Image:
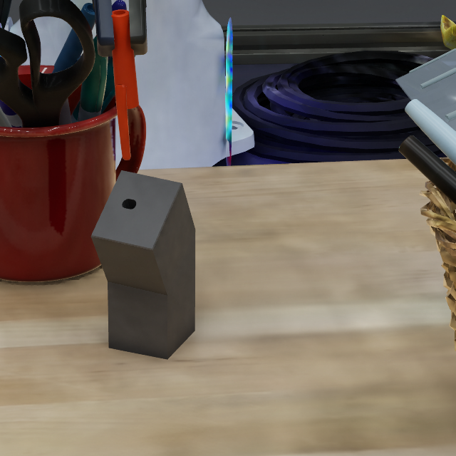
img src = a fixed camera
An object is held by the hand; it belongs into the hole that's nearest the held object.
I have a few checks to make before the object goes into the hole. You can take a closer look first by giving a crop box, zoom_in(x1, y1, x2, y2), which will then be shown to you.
zoom_in(70, 80, 210, 220)
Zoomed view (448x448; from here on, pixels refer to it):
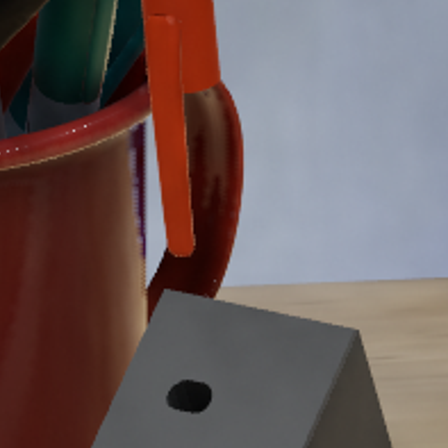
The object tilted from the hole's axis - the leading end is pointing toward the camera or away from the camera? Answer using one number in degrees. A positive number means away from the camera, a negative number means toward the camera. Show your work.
If it were straight, the object would be seen about 38° from end-on
It's seen about 66° from end-on
Its tail end leans 66 - 38 = 28° away from the camera, so its leading end points toward the camera
Answer: -28
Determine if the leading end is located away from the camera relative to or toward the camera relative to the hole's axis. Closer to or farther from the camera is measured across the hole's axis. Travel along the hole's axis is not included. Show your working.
Leading end at [181, 255], hole at [189, 396]
Gap along the axis ≈ 22.0 mm
Pushed straight in, it lands at [212, 352]
Its miss has a component of 34.9 px away from the camera
Scale that way ≈ 5.93 px/mm
Offset = 34.9 / 5.93 = 5.9 mm
Answer: away
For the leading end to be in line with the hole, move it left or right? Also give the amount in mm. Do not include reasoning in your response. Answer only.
left, 4.8 mm
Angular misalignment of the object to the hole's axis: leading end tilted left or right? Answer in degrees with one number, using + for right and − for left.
-12
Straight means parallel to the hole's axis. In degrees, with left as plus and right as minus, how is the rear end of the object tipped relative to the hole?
-12°
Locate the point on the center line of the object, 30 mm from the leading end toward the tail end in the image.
[162, 44]
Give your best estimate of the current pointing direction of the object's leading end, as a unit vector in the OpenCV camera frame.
[0.06, 0.89, 0.44]
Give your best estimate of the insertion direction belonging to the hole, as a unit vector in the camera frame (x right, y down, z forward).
[0.14, 0.56, 0.82]
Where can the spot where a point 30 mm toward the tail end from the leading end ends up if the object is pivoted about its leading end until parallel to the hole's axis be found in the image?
[137, 117]
